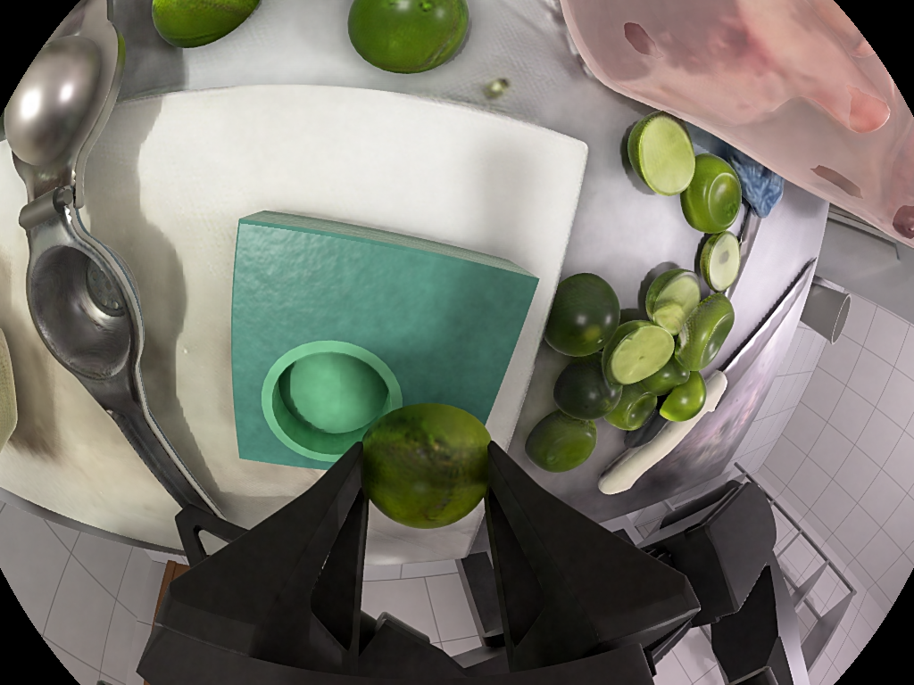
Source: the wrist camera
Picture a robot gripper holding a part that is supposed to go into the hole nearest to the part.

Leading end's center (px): [426, 460]
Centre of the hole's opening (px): [331, 408]
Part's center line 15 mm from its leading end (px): [428, 493]
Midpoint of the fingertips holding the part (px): [425, 456]
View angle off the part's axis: 43 degrees
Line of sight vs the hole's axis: 37 degrees
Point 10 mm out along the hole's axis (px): [329, 425]
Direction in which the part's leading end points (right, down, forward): [-0.12, -0.40, 0.91]
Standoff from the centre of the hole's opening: 24.7 mm
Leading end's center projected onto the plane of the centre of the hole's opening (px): [414, 415]
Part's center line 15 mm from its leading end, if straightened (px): [435, 494]
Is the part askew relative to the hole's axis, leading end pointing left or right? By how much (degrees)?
8 degrees right
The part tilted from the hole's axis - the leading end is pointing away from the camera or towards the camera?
Away
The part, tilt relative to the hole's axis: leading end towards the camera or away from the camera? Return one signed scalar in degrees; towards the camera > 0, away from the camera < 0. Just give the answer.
-2
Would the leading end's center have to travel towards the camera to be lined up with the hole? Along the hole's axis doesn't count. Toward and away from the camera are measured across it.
Yes
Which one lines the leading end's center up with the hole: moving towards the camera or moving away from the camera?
Towards
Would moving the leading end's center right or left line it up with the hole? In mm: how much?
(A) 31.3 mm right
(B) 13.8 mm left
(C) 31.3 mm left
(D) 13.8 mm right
C
